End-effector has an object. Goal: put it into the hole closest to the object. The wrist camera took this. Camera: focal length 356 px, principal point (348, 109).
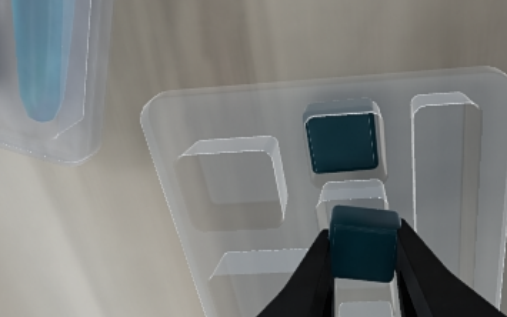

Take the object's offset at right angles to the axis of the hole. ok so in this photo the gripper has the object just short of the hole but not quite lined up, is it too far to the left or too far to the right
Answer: too far to the right
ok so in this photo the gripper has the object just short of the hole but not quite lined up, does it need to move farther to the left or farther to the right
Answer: farther to the left
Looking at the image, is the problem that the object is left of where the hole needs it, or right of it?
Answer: It's right of it.
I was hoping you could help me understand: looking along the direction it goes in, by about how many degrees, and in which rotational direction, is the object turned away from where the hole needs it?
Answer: 11° clockwise
